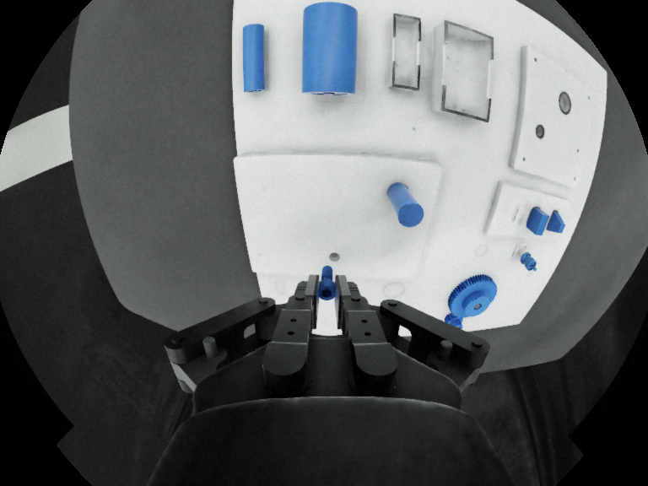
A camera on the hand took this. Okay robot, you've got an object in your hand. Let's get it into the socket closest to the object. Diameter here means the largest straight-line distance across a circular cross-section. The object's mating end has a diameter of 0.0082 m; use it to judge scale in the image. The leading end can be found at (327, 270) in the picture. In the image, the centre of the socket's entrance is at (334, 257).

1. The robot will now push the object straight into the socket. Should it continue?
No. Tilt the object's tail end 6° away from the camera, pivoting on its leading end. Shift the object 0.5 cm right. Then push it straight in.
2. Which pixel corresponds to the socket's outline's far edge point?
(334, 261)
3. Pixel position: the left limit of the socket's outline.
(329, 257)
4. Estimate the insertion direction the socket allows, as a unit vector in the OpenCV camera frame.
[0.06, -0.54, 0.84]
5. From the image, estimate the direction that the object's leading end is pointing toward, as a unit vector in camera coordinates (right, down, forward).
[0.03, -0.45, 0.89]
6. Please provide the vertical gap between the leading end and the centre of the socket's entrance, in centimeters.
1.7 cm
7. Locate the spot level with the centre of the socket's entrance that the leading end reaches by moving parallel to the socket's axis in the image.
(328, 257)
